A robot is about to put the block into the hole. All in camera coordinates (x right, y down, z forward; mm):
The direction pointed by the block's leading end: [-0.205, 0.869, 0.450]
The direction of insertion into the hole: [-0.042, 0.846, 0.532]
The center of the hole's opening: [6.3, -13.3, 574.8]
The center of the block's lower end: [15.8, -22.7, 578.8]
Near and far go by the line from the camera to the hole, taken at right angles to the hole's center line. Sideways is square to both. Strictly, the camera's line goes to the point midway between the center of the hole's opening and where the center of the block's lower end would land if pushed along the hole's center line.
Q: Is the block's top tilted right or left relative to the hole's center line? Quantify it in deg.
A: 9.2° right

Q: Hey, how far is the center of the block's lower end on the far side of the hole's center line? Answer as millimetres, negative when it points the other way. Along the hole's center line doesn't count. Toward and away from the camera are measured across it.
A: 8.9

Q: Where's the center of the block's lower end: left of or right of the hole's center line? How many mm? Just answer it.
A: 8.8 mm right

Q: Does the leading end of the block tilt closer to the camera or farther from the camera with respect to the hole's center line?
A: Closer
